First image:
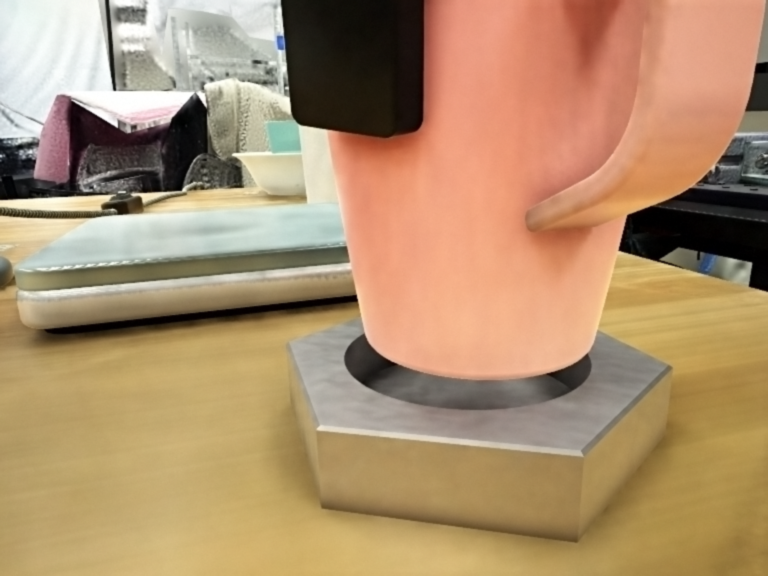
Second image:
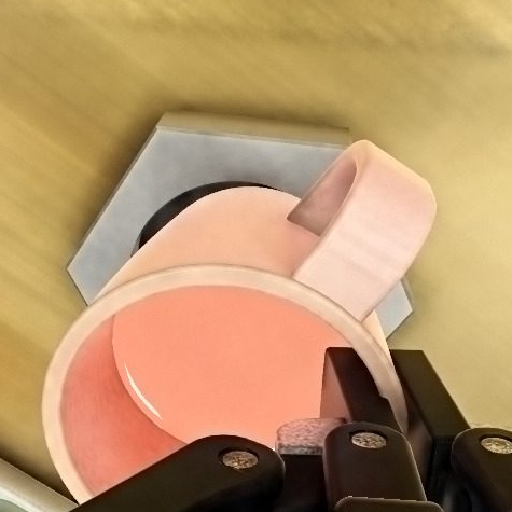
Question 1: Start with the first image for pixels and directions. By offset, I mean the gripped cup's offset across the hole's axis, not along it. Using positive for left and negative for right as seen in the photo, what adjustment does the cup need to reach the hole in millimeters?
+3 mm
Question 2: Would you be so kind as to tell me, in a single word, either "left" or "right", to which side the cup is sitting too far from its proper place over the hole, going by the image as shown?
right
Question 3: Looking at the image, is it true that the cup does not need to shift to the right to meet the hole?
Yes
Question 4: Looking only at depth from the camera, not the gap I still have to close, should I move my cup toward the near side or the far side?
Toward the far side.
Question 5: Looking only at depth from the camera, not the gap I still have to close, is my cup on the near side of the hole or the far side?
It's on the near side.
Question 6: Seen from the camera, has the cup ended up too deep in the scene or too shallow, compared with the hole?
Too shallow
